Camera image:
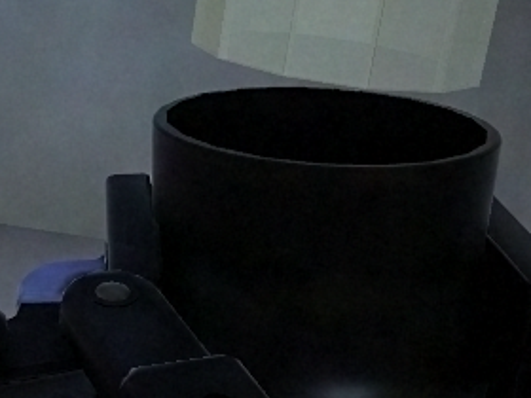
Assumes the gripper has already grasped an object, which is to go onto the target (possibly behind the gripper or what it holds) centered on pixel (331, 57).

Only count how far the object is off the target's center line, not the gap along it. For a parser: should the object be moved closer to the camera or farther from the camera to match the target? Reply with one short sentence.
It should be moved farther from the camera.
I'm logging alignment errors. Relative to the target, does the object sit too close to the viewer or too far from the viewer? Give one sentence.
It sits too close to the viewer.
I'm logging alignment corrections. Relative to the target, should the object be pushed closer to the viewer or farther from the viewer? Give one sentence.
It should be pushed farther from the viewer.
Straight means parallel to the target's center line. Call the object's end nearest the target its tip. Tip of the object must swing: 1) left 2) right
2
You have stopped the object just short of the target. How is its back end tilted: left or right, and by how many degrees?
Right, 6°
